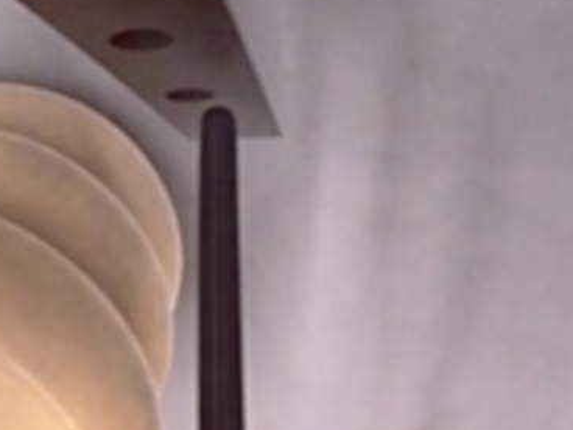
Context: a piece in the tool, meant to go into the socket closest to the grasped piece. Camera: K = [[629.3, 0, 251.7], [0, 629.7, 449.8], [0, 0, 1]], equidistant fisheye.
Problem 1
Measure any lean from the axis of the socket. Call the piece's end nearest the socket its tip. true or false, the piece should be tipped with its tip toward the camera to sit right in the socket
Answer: false
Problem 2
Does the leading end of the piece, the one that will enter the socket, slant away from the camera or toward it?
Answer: toward
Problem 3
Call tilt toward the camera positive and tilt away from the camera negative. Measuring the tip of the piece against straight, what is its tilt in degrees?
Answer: +3°
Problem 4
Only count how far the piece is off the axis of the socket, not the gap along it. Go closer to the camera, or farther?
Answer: Farther.
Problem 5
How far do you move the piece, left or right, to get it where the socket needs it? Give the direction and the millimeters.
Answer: 3.5 mm left
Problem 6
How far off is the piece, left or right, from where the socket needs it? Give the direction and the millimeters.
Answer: 3.5 mm right
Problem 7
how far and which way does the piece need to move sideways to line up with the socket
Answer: 3.5 mm left
